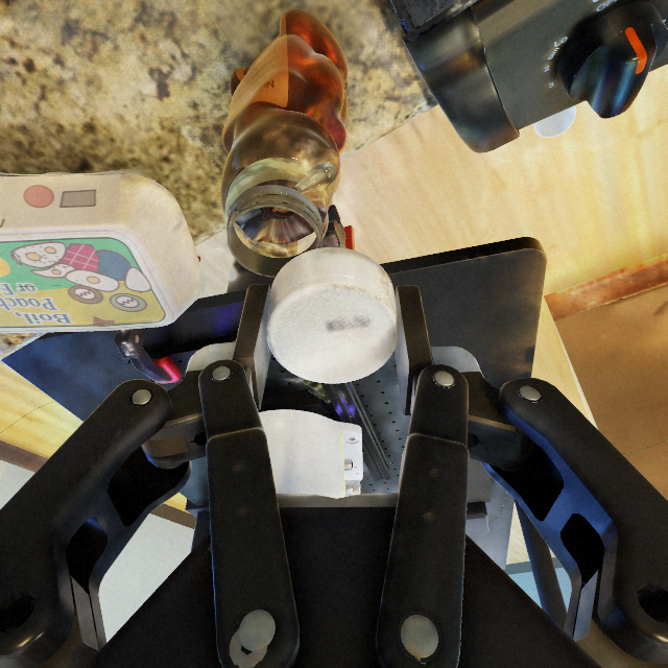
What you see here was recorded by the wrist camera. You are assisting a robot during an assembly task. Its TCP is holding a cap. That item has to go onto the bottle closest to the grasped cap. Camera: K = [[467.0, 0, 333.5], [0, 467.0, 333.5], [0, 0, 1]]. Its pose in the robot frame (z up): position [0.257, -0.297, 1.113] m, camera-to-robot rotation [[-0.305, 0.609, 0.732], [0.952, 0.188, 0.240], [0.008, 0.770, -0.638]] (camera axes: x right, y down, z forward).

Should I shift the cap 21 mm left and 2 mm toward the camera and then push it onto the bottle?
Not yet. Swing the cap's back end 10° away from the camera, pivoting on its leading end. Then make that move, and push it straight on.
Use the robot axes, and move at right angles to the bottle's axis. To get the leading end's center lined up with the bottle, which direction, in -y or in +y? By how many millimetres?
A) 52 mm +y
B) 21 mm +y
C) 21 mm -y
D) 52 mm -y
C
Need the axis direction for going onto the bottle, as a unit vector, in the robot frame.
[0.00, 0.00, -1.00]
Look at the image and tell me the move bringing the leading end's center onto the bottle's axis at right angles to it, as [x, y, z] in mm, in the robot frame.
[2.6, -20.9, 0.0]
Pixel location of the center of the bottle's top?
(274, 244)
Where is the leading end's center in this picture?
(332, 301)
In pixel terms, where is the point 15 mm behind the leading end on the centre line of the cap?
(332, 330)
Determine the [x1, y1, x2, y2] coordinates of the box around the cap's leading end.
[270, 246, 393, 347]
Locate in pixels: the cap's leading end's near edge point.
(338, 246)
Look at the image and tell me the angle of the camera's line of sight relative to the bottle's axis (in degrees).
40°
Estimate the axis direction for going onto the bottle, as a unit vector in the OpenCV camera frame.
[-0.01, -0.77, 0.64]
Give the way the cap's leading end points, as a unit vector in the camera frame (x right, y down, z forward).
[-0.01, -0.64, 0.77]
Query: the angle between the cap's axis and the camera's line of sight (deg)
36°
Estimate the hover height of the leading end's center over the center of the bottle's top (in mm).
25 mm
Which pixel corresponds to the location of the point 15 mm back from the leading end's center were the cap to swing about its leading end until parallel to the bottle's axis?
(332, 336)
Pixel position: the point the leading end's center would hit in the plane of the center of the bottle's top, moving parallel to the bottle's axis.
(331, 252)
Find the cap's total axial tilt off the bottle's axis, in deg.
10°
